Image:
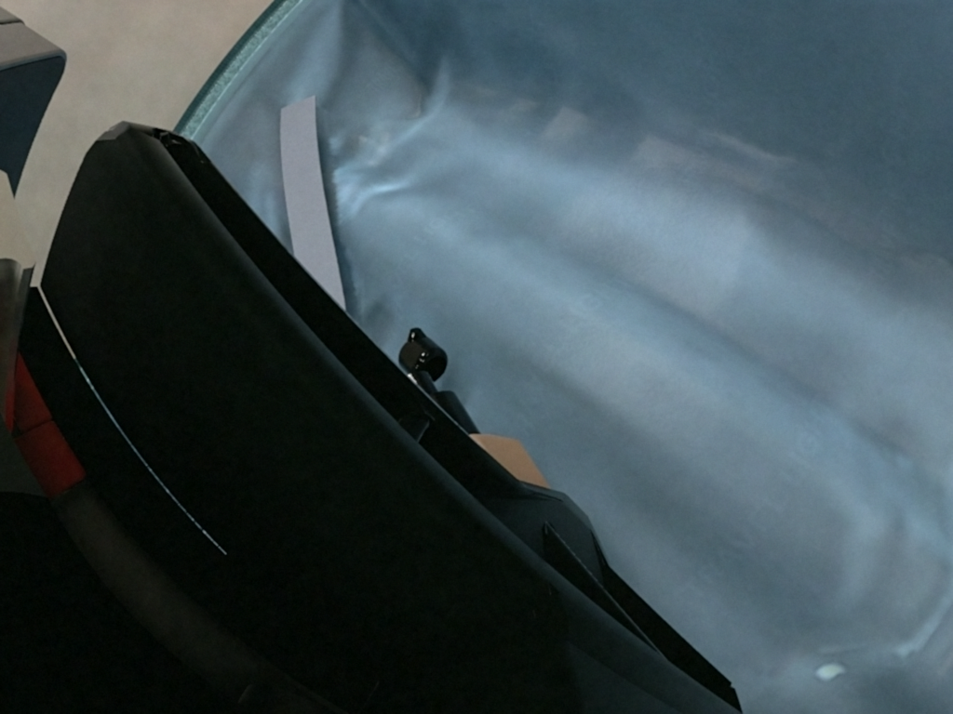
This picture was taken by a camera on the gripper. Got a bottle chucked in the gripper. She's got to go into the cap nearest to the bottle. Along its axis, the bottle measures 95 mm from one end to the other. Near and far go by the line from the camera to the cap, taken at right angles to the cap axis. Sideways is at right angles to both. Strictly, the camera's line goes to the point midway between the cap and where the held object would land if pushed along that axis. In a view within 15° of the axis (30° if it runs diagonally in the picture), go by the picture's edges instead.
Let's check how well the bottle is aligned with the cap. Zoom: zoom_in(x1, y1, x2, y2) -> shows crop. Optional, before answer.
zoom_in(340, 310, 490, 460)
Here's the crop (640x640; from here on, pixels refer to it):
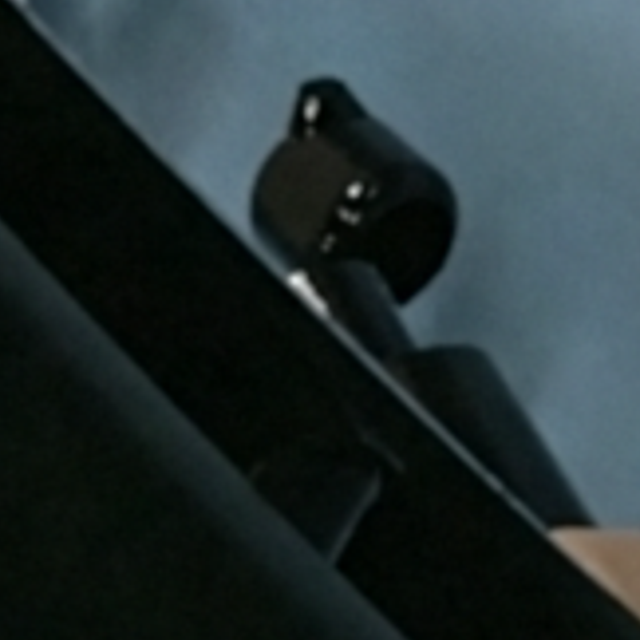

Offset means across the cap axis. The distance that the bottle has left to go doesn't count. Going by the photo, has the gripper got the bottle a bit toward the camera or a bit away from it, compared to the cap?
A bit toward the camera, 9 mm.

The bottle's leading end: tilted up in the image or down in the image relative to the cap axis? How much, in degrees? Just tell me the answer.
up, 13°

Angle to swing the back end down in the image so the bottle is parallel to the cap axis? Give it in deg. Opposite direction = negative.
-13

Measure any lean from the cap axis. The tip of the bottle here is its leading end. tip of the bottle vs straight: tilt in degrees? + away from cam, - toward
-11°

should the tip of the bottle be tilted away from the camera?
yes

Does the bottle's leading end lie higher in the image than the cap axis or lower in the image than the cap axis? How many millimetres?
lower, 8 mm

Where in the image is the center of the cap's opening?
(398, 257)

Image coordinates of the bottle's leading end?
(308, 308)

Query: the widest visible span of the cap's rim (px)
137 px

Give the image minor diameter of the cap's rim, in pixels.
84 px

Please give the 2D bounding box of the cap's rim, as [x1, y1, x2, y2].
[341, 198, 453, 314]

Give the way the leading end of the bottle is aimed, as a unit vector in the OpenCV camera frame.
[-0.51, -0.75, 0.42]

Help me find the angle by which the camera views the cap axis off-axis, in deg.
52°

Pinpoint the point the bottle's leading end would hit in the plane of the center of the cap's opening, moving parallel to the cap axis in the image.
(275, 274)
